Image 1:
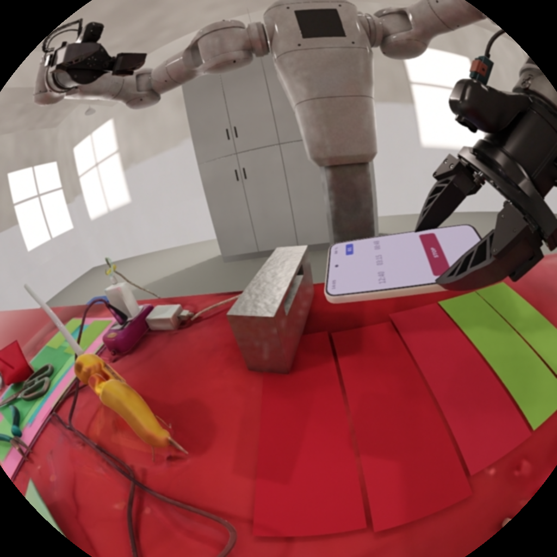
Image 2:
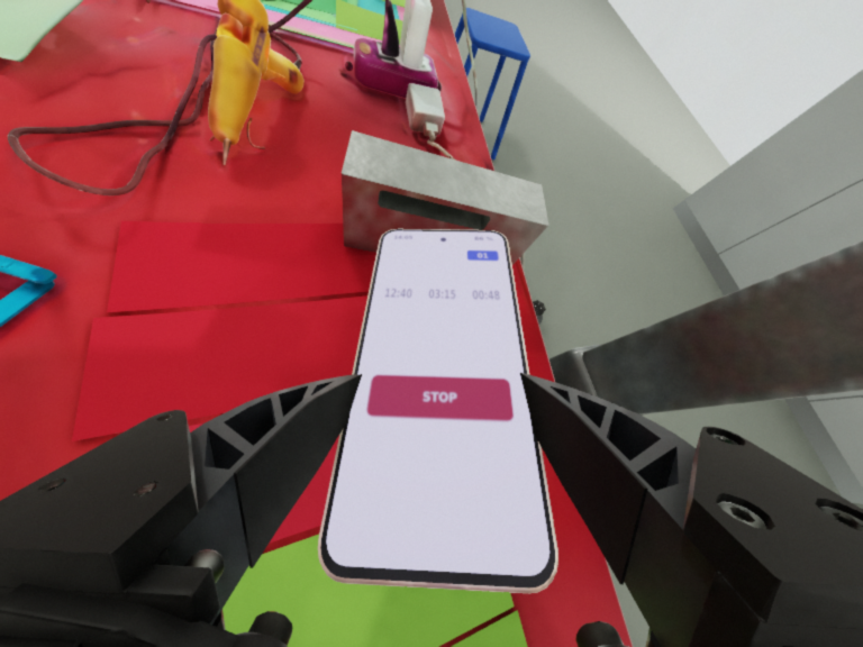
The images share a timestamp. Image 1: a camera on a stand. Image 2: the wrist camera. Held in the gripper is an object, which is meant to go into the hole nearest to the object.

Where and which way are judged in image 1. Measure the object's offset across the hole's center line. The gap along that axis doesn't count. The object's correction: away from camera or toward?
Away from the camera.

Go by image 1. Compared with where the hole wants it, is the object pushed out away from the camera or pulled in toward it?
Pulled in

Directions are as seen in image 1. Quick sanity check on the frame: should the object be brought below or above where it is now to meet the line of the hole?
Below

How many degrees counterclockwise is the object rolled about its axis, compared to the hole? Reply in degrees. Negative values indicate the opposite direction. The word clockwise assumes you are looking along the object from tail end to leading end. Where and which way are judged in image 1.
+16

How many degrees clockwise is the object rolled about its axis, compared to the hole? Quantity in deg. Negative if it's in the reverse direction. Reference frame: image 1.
-16

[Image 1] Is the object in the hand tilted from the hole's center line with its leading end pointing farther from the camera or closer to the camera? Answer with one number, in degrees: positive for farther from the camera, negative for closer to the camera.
+6

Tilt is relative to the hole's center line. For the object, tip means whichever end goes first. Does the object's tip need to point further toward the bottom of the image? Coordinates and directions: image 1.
No

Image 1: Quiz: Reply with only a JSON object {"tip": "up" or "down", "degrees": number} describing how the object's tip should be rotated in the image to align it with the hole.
{"tip": "up", "degrees": 6}
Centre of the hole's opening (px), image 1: (295, 286)
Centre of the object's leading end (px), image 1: (327, 271)
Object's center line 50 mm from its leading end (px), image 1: (377, 264)
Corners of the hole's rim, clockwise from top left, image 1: (302, 263), (303, 274), (286, 317), (283, 303)
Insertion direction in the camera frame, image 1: [-0.94, 0.02, 0.34]
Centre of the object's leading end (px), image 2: (443, 234)
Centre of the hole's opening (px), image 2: (435, 211)
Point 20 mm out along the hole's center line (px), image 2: (434, 232)
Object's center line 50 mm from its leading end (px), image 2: (442, 295)
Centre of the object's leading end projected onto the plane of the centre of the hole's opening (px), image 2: (444, 195)
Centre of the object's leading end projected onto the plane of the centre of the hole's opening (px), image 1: (293, 272)
